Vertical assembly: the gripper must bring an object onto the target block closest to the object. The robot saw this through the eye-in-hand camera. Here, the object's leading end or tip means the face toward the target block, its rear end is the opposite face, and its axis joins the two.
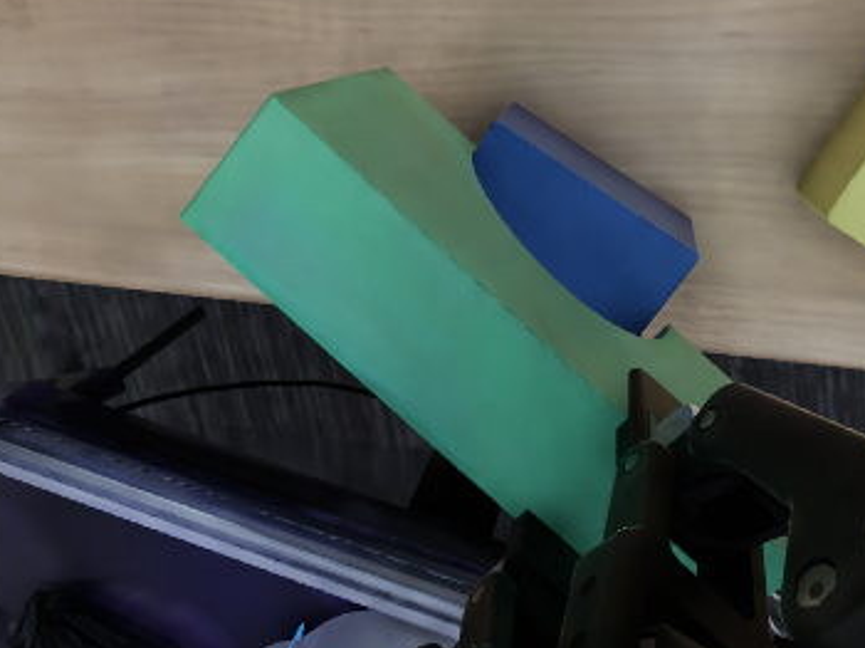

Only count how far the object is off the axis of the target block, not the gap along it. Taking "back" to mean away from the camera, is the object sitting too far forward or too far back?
too far forward
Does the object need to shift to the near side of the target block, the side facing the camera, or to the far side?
far
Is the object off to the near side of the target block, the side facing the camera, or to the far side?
near
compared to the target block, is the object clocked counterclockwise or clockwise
clockwise
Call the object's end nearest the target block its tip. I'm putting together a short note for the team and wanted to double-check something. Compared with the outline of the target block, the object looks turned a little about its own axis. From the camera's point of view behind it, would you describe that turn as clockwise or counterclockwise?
Clockwise
